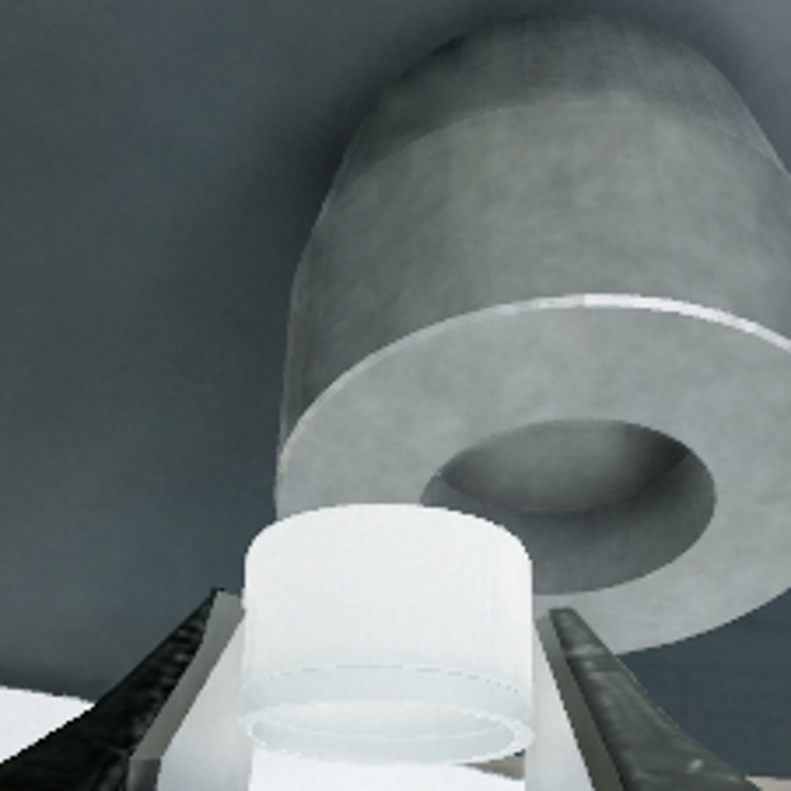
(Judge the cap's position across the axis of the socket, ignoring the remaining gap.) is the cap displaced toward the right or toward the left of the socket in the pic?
toward the left
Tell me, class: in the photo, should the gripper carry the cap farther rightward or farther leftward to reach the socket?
It should carry it farther rightward.
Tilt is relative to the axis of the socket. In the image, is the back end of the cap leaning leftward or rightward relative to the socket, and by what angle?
Leftward, 2°
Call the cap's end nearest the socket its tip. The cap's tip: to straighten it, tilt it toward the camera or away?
Away, by 14°.
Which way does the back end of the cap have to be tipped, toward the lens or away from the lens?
Toward the lens
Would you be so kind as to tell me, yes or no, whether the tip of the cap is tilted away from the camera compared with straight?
No
